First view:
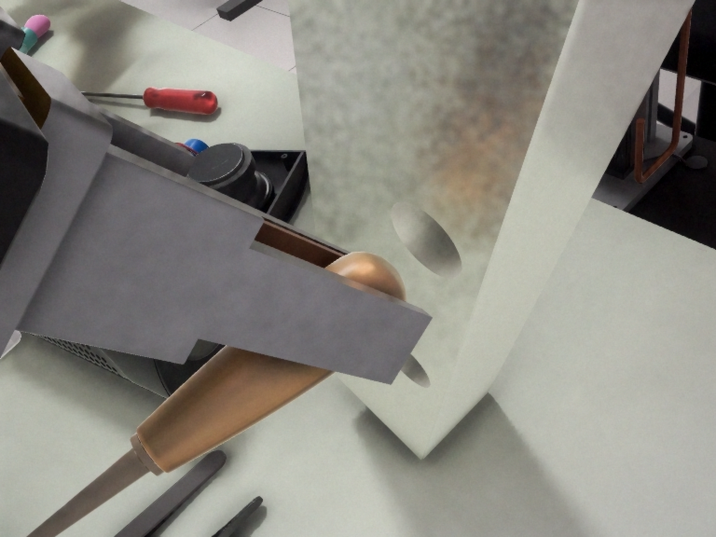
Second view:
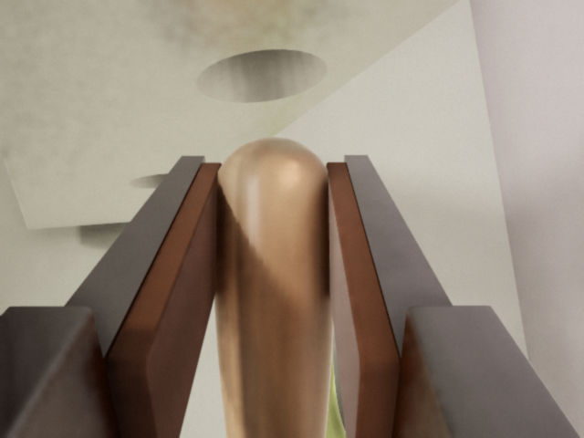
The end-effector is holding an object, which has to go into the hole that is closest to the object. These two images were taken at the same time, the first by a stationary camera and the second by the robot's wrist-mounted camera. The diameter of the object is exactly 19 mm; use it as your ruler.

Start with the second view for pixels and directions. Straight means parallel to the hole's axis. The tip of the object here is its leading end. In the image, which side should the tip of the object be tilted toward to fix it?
Left
